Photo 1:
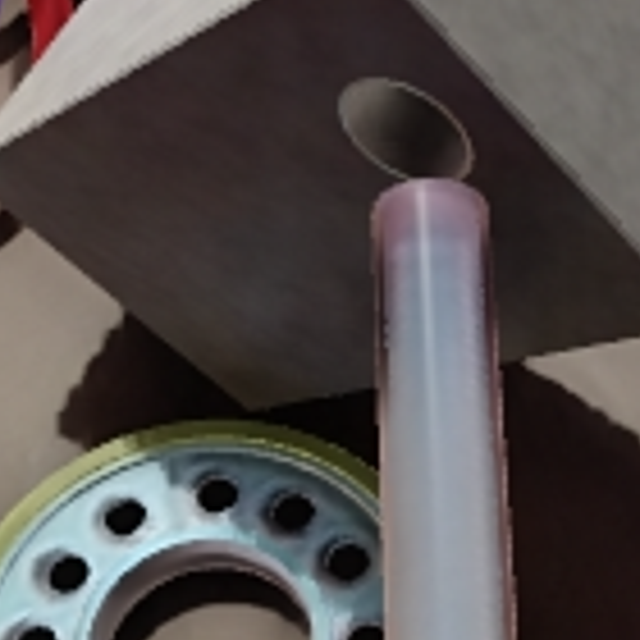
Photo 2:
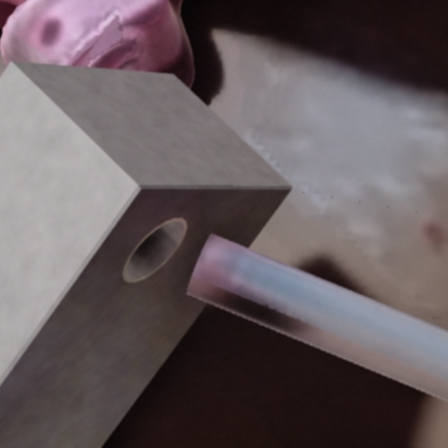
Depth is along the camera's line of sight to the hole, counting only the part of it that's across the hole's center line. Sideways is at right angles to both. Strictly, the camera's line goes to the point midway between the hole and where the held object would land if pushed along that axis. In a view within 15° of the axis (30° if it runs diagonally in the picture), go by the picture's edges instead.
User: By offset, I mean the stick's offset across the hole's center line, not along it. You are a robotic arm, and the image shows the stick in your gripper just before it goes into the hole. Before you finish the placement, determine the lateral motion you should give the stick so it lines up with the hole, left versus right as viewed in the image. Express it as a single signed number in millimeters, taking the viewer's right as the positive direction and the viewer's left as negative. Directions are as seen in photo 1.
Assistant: -5.1 mm
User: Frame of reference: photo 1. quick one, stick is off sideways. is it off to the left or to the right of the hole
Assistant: to the right
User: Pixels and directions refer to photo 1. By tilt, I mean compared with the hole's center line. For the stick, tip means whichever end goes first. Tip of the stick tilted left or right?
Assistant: Left
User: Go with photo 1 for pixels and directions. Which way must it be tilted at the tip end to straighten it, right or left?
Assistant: right
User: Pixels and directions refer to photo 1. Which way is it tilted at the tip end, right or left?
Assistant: left
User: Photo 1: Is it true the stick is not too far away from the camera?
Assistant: No
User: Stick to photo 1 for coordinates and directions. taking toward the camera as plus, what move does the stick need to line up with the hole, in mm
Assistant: +0.7 mm
